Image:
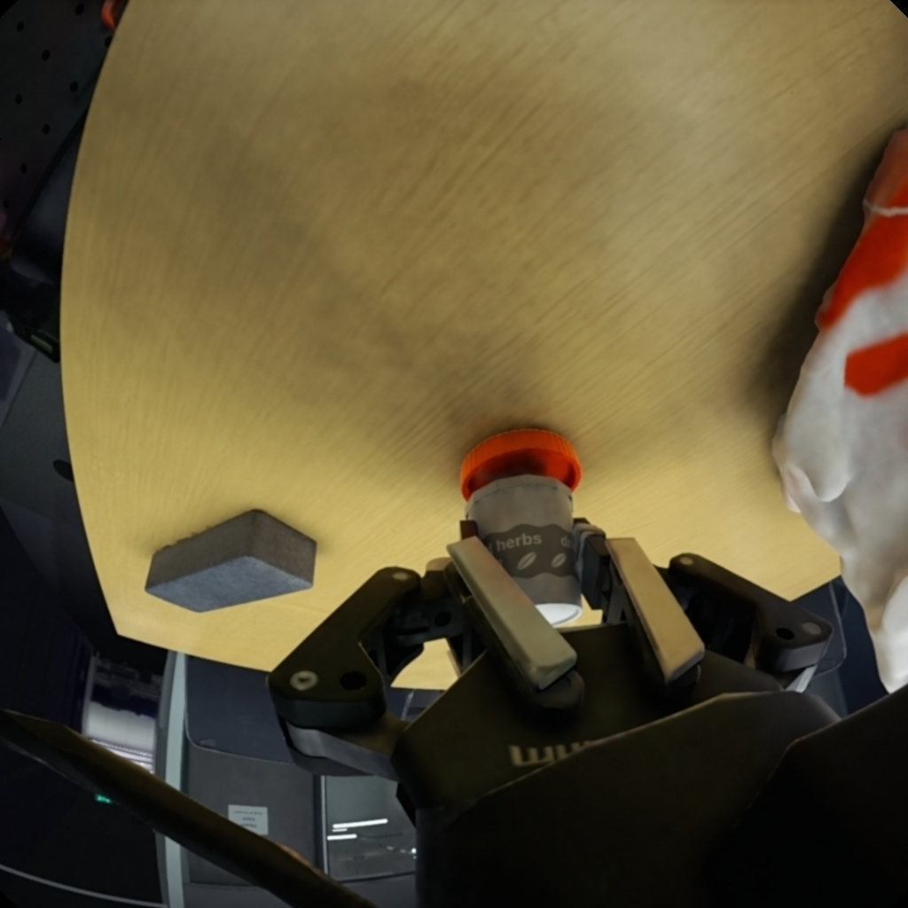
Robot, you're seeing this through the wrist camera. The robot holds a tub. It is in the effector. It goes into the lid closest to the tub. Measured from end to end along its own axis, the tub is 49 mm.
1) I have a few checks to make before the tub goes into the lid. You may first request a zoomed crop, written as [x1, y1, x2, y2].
[410, 450, 620, 660]
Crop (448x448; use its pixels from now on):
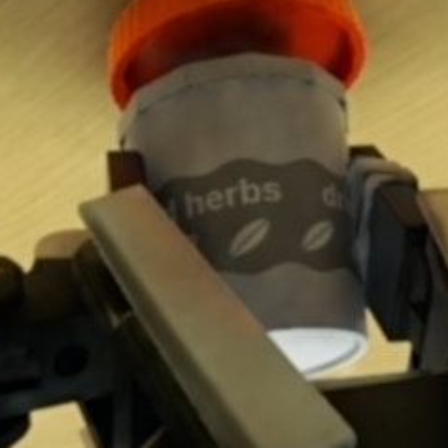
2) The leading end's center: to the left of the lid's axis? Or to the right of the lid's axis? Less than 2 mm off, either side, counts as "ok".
left
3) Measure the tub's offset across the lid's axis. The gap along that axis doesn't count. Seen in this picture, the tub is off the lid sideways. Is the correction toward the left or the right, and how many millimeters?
Toward the right, 2.7 mm
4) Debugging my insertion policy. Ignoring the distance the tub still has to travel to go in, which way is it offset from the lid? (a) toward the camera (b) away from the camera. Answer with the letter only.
b
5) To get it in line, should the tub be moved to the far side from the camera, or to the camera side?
To the camera side, 2.9 mm.
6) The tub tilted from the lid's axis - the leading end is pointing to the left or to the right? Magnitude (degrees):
right, 1°
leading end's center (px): (233, 119)
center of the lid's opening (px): (239, 77)
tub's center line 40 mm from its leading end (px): (259, 312)
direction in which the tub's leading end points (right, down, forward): [-0.04, -0.79, 0.61]
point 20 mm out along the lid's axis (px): (255, 165)
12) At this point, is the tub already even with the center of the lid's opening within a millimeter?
no
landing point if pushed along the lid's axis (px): (227, 87)
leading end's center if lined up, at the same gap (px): (245, 109)
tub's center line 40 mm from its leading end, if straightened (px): (263, 312)
